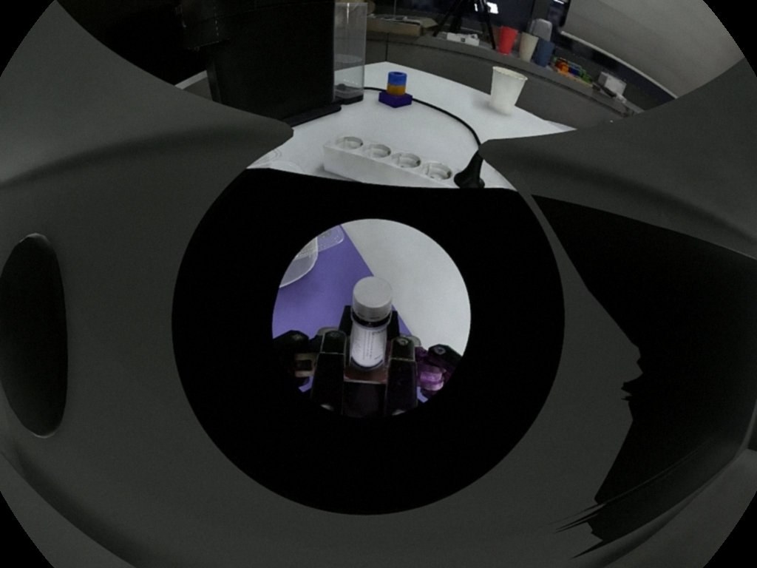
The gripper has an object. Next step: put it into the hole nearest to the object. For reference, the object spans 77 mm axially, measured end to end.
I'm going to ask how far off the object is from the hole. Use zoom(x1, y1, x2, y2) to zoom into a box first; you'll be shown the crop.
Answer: zoom(290, 290, 420, 420)
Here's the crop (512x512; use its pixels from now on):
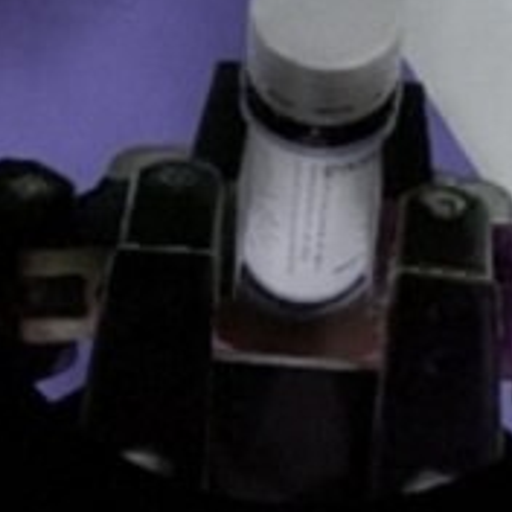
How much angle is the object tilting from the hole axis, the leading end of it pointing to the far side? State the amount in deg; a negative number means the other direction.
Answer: -4
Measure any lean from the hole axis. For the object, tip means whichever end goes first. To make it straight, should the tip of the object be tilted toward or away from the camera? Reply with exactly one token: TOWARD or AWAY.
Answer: AWAY
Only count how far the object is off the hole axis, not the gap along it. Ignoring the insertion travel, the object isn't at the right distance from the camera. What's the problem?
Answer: It's too close to the camera.
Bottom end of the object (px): (305, 253)
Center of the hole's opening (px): (306, 242)
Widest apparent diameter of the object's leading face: 124 px
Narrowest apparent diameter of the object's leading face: 110 px
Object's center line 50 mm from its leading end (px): (318, 111)
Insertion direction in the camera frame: [-0.07, 0.58, 0.82]
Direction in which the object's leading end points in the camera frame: [-0.07, 0.63, 0.77]
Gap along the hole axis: 2.5 mm
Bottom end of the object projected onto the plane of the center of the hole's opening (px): (304, 258)
